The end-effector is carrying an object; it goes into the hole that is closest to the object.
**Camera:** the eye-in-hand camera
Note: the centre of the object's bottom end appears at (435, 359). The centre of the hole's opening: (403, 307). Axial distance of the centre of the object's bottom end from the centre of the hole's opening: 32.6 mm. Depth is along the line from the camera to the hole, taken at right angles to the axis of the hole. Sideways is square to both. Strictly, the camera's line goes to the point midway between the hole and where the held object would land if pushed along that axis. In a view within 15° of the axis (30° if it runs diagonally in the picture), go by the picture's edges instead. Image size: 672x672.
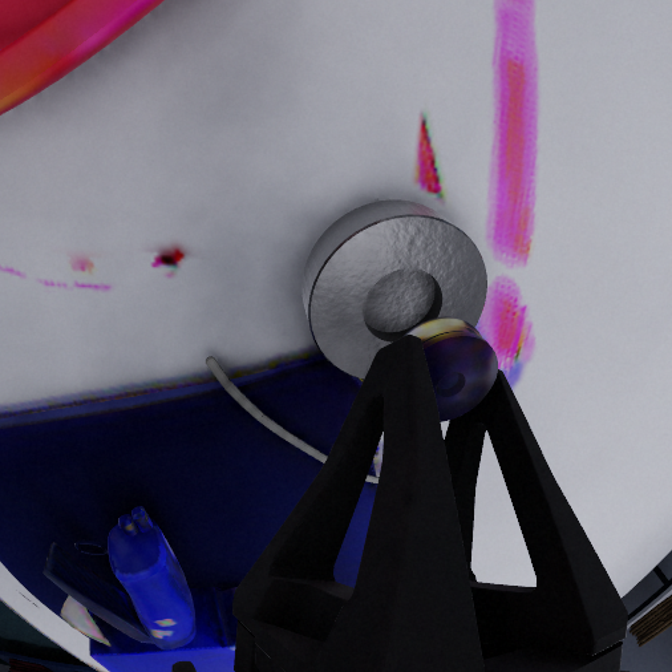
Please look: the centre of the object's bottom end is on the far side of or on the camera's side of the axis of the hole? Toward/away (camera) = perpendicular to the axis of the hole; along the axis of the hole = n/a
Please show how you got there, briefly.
Leading end at (435, 359), hole at (403, 307)
Gap along the axis ≈ 32.6 mm
Pushed straight in, it lands at (398, 303)
Its miss has a component of 6.2 px towards the camera
Scale that way ≈ 2.46 px/mm
Offset = 6.2 / 2.46 = 2.5 mm
Final answer: Camera's side

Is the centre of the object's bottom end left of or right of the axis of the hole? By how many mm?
0.8 mm left
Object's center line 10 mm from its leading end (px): (449, 381)
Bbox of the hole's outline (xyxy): [363, 268, 442, 342]
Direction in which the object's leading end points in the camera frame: [-0.26, -0.47, 0.84]
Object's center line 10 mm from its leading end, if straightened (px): (449, 381)
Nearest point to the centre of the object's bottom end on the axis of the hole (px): (441, 363)
